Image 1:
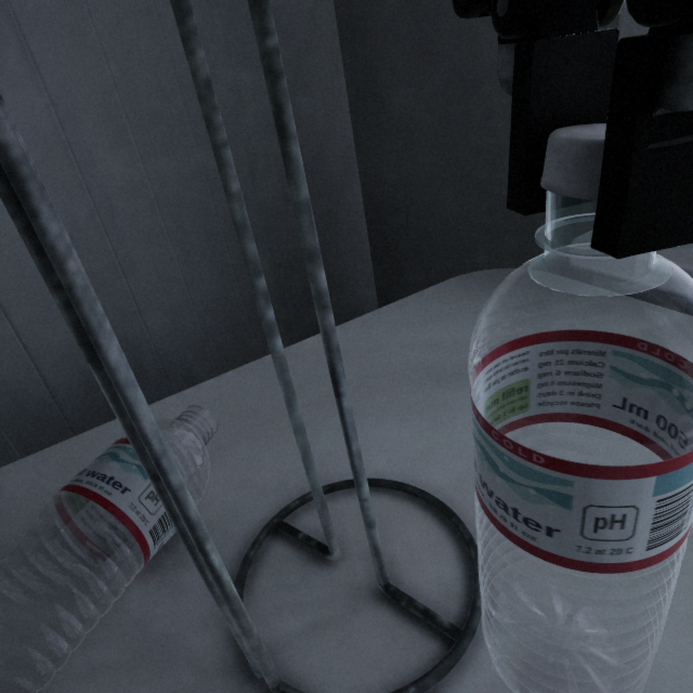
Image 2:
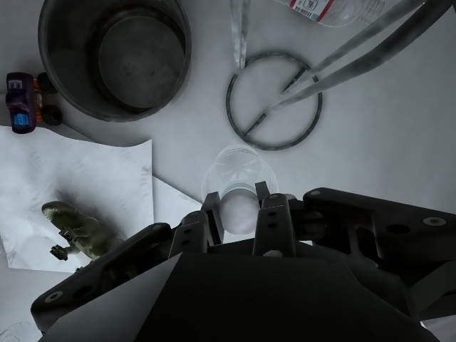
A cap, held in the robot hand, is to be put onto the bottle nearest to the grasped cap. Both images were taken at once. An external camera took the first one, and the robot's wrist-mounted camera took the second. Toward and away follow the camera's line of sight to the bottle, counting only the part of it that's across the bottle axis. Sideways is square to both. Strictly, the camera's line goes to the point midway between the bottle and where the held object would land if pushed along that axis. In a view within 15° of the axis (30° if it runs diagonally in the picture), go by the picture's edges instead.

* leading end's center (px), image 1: [606, 185]
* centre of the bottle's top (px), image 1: [599, 230]
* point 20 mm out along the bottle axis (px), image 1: [608, 139]
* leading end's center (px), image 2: [240, 208]
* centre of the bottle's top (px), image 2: [240, 203]
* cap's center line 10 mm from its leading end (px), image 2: [240, 215]
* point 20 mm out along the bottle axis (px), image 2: [241, 213]
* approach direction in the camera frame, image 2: [0.02, -0.16, 0.99]
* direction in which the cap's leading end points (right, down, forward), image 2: [0.03, -0.27, 0.96]
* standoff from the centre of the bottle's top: 10.5 mm
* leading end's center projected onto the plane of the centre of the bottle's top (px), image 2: [240, 204]
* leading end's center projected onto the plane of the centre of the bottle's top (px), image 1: [601, 230]
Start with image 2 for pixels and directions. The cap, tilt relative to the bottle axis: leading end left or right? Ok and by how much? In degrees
right, 0.8 deg
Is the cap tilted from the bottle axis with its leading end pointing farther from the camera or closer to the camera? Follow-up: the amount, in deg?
closer, 6.2 deg
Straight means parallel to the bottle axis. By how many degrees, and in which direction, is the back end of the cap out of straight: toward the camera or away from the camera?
6.2°, away from the camera
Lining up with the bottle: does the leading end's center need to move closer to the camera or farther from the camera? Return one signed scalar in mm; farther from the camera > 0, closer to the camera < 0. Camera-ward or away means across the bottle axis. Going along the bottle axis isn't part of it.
-0.3
